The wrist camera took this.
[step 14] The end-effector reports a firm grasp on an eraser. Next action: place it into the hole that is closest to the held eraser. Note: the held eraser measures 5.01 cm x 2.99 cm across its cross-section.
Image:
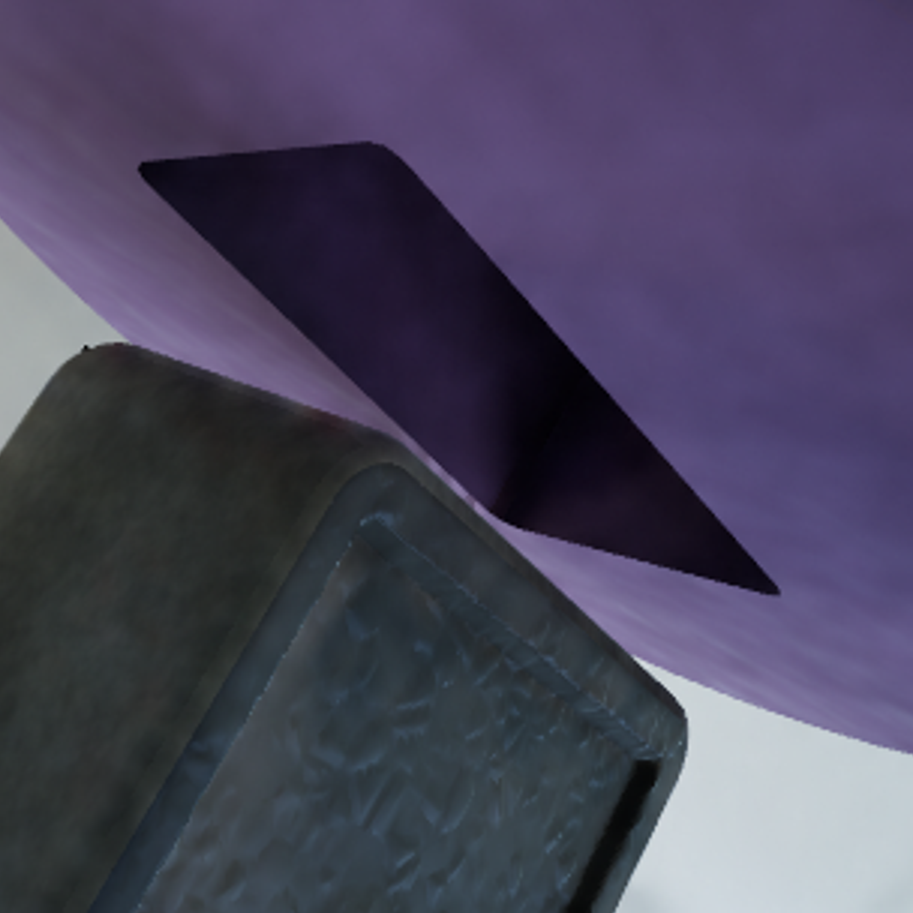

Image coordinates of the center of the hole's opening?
(458, 382)
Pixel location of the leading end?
(415, 526)
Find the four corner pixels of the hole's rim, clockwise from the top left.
(125, 163), (386, 139), (790, 601), (500, 523)
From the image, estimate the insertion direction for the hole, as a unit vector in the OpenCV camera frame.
[0.52, -0.79, 0.32]
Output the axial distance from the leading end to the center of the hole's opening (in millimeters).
10.6 mm
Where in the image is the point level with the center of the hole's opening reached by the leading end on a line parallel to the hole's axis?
(483, 410)
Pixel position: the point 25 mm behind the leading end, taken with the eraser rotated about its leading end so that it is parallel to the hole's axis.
(232, 838)
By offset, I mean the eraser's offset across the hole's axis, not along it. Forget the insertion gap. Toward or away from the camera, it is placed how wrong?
Too far away from the camera
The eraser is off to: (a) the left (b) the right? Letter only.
b
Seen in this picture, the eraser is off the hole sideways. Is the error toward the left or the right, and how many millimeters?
Toward the right, 2.7 mm
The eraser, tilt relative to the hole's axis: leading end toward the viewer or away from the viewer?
Toward
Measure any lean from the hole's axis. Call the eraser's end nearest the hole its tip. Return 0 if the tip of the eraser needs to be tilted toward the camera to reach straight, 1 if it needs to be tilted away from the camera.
1
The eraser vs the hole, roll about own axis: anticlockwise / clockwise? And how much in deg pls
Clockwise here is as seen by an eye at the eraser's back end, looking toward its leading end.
Clockwise, 8°
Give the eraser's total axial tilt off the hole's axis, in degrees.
4°
